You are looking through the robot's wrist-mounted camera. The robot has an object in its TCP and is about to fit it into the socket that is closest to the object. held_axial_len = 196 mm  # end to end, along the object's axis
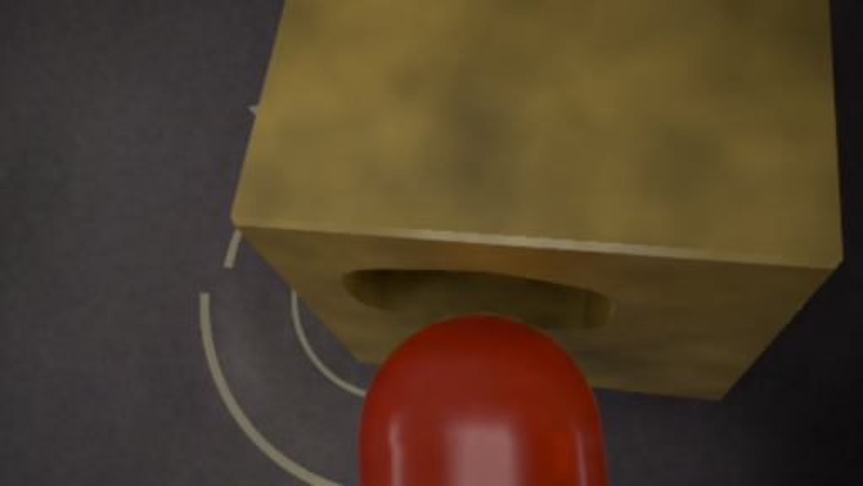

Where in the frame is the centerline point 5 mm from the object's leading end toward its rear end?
(474, 376)
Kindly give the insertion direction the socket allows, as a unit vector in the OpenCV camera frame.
[0.14, -0.92, 0.37]
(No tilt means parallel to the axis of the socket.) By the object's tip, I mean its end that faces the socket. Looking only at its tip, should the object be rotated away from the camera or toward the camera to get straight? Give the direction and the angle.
Away from the camera, 2°
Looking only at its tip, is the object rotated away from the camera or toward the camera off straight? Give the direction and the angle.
Toward the camera, 2°
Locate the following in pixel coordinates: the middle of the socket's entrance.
(475, 299)
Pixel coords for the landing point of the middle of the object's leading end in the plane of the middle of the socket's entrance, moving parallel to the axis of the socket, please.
(471, 301)
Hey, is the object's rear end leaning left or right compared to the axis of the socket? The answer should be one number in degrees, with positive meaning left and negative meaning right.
-12
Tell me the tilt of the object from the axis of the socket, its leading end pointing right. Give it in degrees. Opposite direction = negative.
-12
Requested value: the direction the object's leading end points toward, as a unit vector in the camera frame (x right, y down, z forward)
[-0.06, -0.94, 0.35]
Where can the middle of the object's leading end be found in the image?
(469, 317)
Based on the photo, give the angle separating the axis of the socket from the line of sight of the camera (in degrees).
72
